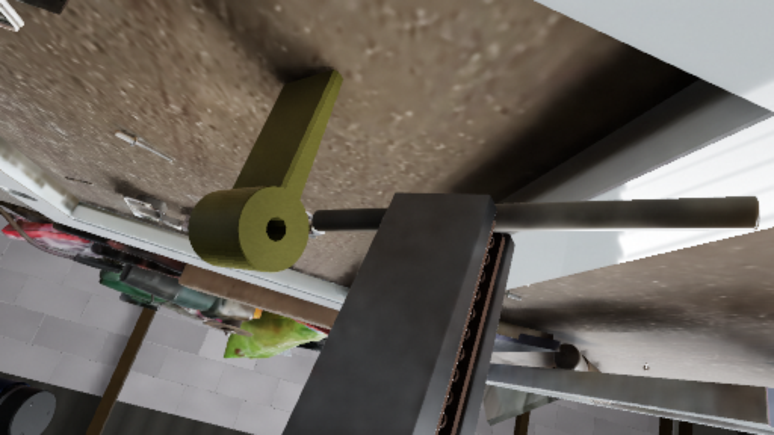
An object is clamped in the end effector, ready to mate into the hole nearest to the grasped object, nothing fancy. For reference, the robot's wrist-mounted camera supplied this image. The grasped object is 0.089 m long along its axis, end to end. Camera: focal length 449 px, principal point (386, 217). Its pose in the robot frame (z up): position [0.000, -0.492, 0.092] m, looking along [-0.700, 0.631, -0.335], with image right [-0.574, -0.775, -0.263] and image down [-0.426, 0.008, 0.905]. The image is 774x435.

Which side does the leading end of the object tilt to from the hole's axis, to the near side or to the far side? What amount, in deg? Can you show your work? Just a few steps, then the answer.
If it were straight, the object would be seen about 42° from end-on
It's seen about 50° from end-on
Its tail end leans 50 - 42 = 8° to the far side, so its leading end points to the near side
Final answer: 8 degrees to the near side
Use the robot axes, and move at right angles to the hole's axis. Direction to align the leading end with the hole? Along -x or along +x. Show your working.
Move toward the bottom of the picture ≈ 2.4 mm, along [-0.41, 0.00, 0.91]
Move to the far side ≈ 2.7 mm, along [-0.91, 0.00, -0.41]
x: 2.4 × -0.41 + 2.7 × -0.91 = -3.4 mm
Final answer: -x
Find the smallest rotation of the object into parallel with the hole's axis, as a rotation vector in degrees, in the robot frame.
[-4, 0, 7]
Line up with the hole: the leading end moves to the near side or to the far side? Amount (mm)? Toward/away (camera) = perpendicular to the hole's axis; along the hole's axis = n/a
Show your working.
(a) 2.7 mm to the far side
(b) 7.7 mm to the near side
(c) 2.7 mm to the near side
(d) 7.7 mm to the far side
Leading end at (318, 220), hole at (276, 229)
Gap along the axis ≈ 21.0 mm
Pushed straight in, it lands at (269, 220)
Its miss has a component of 7.5 px to the near side
Scale that way ≈ 2.83 px/mm
Offset = 7.5 / 2.83 = 2.7 mm
Final answer: a
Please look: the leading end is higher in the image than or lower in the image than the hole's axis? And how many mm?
2.4 mm higher
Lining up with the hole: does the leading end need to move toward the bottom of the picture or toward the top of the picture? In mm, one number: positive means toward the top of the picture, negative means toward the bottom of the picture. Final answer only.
-2.4
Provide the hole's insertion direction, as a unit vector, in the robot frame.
[0.00, 1.00, 0.00]
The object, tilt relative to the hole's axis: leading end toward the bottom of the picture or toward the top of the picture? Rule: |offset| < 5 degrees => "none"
none
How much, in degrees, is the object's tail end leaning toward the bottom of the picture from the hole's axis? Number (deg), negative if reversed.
-1
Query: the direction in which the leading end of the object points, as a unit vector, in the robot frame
[0.12, 0.99, 0.07]
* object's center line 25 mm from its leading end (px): (401, 219)
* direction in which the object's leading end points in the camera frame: [-0.85, 0.02, 0.52]
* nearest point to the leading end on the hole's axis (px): (325, 229)
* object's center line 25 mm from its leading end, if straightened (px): (393, 220)
